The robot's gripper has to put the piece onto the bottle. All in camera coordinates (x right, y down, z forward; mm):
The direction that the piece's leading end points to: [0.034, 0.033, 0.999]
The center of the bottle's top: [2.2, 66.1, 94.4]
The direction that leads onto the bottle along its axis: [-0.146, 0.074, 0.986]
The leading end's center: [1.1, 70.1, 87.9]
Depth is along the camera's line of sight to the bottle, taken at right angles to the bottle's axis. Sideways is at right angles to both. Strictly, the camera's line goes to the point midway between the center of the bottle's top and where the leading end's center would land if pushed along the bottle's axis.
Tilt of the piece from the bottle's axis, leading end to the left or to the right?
Right
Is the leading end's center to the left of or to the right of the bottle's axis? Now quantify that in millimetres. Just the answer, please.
Left, 3.0 mm
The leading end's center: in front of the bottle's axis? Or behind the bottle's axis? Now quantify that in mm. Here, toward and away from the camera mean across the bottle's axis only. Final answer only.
Behind, 3.8 mm
